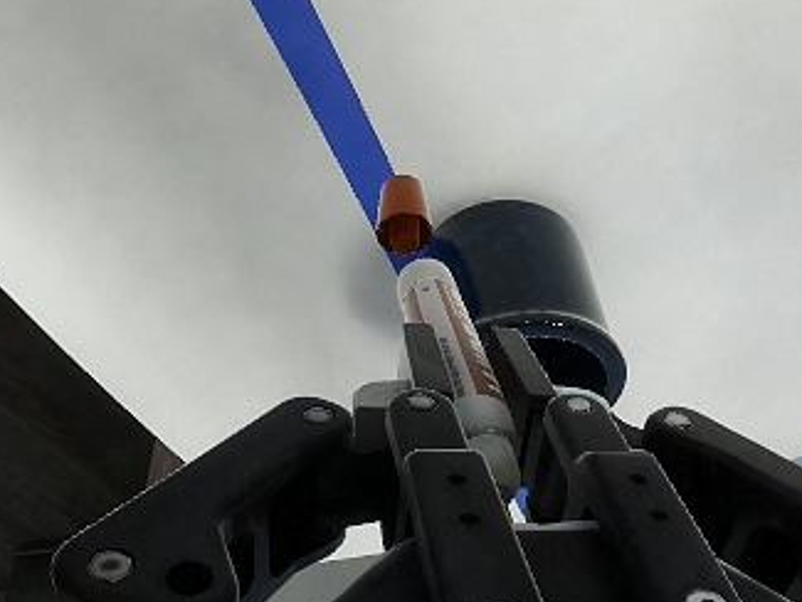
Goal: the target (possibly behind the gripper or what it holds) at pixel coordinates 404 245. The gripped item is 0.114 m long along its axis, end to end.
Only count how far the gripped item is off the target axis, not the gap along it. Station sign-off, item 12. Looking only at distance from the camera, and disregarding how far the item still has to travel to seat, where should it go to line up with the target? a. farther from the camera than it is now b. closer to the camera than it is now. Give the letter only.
b
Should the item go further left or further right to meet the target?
left
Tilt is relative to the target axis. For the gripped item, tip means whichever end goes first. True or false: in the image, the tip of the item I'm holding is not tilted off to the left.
False
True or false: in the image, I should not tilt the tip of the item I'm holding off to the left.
True
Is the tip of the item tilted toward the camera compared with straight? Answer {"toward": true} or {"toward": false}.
{"toward": false}
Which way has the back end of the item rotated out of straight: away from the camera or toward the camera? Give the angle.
Toward the camera, 22.7°
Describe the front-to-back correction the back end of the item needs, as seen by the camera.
Leaning away from the camera
